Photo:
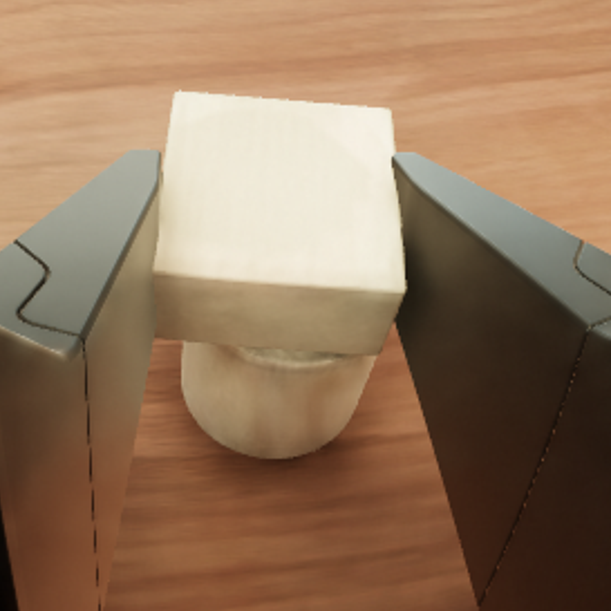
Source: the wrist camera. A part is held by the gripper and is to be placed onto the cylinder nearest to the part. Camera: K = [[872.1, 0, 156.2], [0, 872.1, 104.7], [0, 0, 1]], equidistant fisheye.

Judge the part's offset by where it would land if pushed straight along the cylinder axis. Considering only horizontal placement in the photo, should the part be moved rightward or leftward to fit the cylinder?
It should be moved rightward.

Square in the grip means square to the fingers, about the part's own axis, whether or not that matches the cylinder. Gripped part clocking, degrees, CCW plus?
-6°

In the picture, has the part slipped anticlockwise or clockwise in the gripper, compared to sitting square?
clockwise
